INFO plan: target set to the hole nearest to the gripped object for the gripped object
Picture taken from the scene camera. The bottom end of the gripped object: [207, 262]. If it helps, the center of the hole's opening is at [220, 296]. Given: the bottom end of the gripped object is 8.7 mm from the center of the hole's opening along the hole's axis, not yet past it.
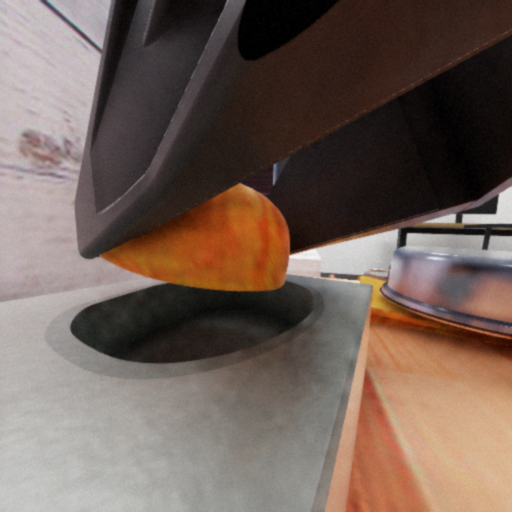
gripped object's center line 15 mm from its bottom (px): [220, 216]
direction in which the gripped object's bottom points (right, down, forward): [-0.30, 0.95, 0.09]
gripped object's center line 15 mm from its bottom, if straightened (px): [207, 214]
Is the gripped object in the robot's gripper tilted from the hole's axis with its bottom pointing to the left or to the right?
left
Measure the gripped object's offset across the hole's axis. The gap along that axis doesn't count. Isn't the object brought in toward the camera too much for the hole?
No
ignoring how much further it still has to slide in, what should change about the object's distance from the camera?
make it closer
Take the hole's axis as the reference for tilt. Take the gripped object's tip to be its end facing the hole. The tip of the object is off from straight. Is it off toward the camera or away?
away
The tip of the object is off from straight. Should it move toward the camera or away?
toward
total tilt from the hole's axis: 15°
